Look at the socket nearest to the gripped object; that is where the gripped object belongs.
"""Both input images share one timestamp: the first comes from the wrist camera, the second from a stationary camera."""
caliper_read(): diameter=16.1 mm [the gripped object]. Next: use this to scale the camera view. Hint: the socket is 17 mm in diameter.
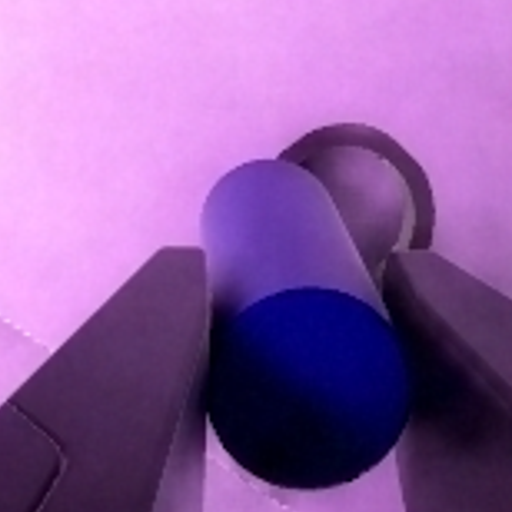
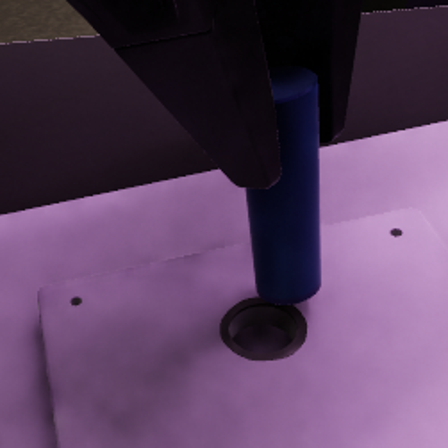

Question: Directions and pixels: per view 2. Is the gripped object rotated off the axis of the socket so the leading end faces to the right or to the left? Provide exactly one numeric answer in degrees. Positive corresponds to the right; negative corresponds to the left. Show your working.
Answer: Leading end at (288, 286)
30 mm back along its center line: (281, 175)
If it were straight, that would be at (298, 182)
The difference has a component of 17.2 px to the left
At about 4.72 px/mm, that's 17.2 / 4.72 = 3.6 mm
Its back end leans asin(3.6 / 30) = 7° that way, so its leading end points to the right
So: 7
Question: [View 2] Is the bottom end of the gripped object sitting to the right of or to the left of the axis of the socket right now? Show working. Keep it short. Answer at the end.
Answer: Leading end at (288, 286), socket at (262, 327)
Gap along the axis ≈ 6.6 mm
Pushed straight in, it lands at (286, 304)
Its miss has a component of 22.1 px to the right
Scale that way ≈ 3.96 px/mm
Offset = 22.1 / 3.96 = 5.6 mm
So: right
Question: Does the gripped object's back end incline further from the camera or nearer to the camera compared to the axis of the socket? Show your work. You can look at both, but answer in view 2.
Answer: If it were straight, the gripped object would be seen about 47° from end-on
It's seen about 52° from end-on
Its back end leans 52 - 47 = 5° further from the camera, so its leading end points nearer to the camera
So: further
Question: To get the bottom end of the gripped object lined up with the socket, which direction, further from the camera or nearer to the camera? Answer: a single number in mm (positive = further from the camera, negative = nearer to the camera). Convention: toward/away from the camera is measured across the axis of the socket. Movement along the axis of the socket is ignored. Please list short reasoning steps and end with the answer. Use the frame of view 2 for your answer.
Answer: Leading end at (288, 286), socket at (262, 327)
Gap along the axis ≈ 6.6 mm
Pushed straight in, it lands at (286, 304)
Its miss has a component of 23.9 px further from the camera
Scale that way ≈ 2.85 px/mm
Offset = 23.9 / 2.85 = 8.4 mm
So: -8.4
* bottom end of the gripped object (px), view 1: (268, 226)
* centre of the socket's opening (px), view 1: (346, 216)
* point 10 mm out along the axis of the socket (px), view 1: (358, 224)
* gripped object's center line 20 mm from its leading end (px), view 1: (281, 277)
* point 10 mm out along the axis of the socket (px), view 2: (264, 299)
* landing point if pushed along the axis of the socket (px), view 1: (264, 220)
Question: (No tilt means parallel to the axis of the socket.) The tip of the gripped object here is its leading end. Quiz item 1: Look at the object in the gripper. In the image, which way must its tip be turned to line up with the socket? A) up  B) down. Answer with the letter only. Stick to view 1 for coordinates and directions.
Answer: B
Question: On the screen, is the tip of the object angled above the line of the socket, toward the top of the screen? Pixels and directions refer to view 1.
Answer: Yes
